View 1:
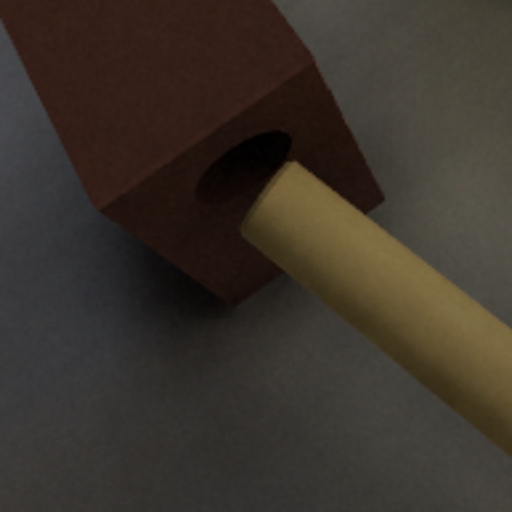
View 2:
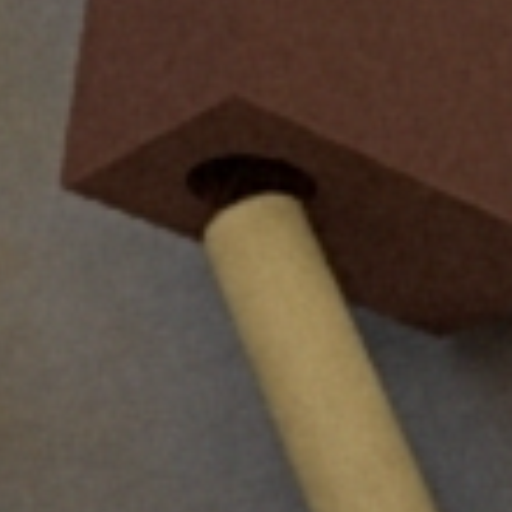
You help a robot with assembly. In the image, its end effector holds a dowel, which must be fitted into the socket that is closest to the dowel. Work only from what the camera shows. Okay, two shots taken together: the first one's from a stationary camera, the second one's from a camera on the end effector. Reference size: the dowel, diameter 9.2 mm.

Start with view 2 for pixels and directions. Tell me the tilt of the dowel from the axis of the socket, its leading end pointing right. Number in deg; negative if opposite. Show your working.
Leading end at (250, 221)
20 mm back along its center line: (335, 422)
If it were straight, that would be at (231, 444)
The difference has a component of 101.5 px right
At about 12.35 px/mm, that's 101.5 / 12.35 = 8.2 mm
Its tail end leans asin(8.2 / 20) = 24° that way, so its leading end points left
Answer: -24
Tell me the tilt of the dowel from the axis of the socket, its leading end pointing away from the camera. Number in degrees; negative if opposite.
6
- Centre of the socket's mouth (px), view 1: (243, 168)
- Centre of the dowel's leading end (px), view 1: (264, 194)
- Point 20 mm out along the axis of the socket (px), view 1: (354, 345)
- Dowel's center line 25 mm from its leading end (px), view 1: (479, 366)
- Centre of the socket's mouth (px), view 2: (251, 185)
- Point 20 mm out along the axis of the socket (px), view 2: (232, 403)
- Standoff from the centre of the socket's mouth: 3.6 mm
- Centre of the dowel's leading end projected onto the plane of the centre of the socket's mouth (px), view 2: (253, 184)
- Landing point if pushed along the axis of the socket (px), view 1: (246, 166)
